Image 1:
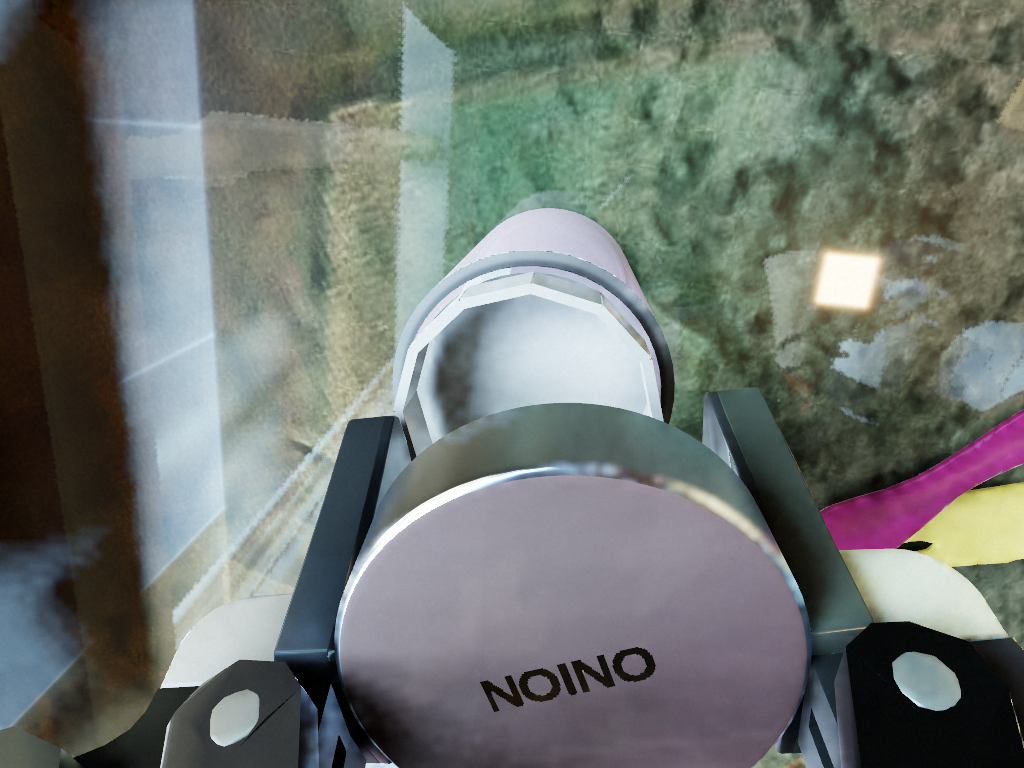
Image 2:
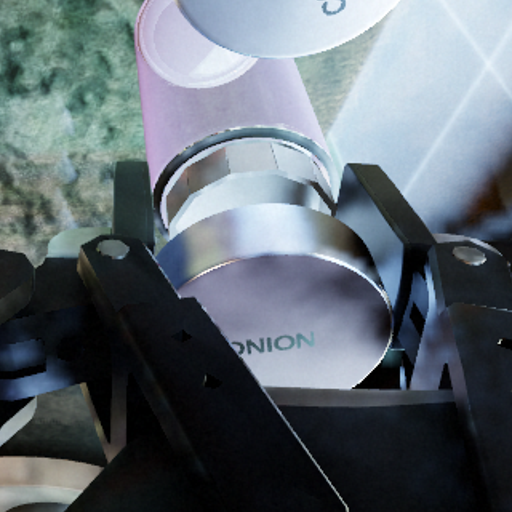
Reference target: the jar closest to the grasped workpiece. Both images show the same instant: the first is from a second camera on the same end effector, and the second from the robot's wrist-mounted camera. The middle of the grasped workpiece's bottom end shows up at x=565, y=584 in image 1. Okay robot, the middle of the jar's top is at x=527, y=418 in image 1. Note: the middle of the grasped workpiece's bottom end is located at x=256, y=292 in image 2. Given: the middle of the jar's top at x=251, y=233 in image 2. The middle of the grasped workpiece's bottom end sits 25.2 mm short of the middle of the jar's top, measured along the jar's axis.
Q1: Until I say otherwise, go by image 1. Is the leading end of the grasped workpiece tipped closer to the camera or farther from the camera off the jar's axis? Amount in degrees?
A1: Closer, 4.3°
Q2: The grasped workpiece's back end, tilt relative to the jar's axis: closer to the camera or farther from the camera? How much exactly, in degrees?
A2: Farther, 4.3°
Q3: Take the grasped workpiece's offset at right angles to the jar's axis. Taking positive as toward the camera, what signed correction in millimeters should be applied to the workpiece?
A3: +8.6 mm
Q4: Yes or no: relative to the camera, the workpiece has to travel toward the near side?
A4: Yes
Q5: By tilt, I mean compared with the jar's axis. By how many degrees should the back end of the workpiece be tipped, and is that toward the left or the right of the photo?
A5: 2.3°, toward the left.
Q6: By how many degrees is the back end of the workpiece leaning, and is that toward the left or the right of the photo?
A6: 2.3°, toward the right.
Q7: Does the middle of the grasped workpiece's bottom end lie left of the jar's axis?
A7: No
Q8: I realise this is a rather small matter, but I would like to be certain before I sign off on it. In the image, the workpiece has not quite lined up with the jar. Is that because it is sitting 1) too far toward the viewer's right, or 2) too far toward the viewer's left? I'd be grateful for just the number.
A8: 1
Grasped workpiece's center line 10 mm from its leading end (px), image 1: x=567, y=654
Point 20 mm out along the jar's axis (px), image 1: x=515, y=484
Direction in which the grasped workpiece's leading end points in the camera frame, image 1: [0.05, -0.40, 0.92]
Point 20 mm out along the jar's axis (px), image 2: x=268, y=303
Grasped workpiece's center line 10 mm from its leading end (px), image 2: x=265, y=332
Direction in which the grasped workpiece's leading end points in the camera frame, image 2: [0.02, -0.61, 0.79]
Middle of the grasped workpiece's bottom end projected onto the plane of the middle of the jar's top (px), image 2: x=236, y=201
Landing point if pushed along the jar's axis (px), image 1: x=567, y=478
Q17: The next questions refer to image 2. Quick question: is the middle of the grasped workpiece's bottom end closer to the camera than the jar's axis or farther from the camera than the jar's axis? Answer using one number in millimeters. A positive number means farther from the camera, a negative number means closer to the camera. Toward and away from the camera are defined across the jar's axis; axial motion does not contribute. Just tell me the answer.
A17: -10.6
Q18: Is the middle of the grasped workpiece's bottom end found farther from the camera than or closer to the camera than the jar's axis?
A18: Closer
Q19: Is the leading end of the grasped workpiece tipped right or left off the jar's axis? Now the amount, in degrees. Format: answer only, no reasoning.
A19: Right, 0.1°
